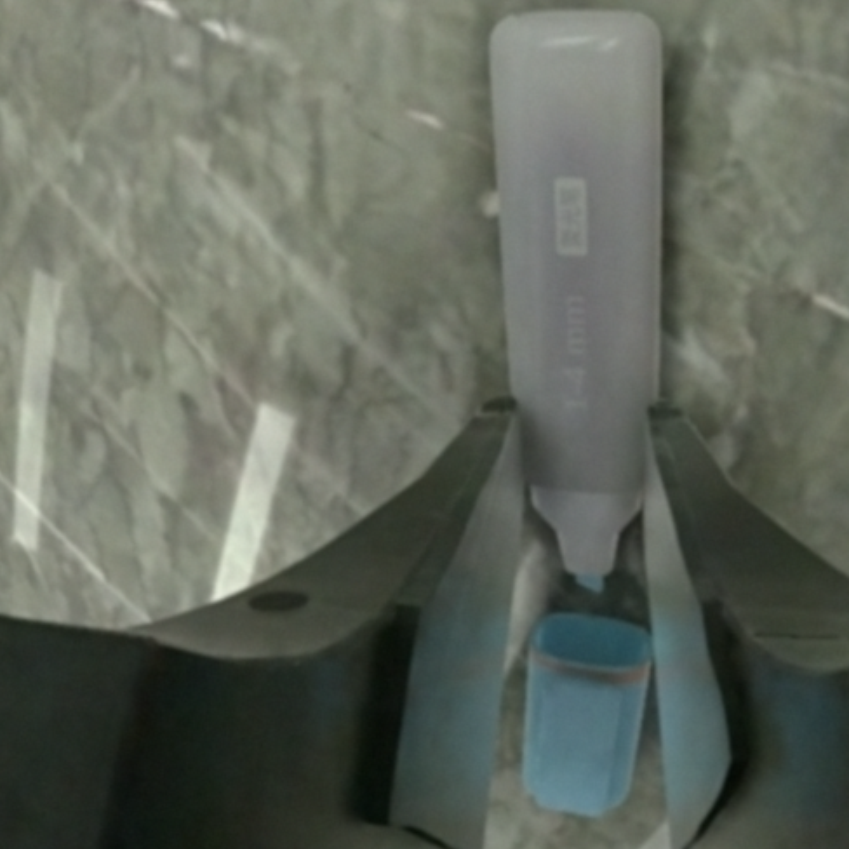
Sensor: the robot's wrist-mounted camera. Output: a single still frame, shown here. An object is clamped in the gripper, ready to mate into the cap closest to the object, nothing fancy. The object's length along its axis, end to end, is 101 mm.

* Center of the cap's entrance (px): (592, 641)
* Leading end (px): (594, 588)
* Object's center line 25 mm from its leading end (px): (592, 480)
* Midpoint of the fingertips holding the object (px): (583, 373)
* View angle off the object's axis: 47°
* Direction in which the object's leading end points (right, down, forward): [0.03, 0.89, 0.46]
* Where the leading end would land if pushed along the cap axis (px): (589, 633)
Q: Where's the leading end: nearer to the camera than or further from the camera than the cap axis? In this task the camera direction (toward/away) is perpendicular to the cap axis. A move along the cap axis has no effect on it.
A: Further
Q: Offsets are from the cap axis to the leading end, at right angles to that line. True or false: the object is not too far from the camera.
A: False
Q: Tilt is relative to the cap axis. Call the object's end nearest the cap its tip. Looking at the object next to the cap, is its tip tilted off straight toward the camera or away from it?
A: Its tip is tilted off away from the camera.
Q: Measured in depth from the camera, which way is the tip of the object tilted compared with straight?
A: Away from the camera
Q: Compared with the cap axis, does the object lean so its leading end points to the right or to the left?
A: Right
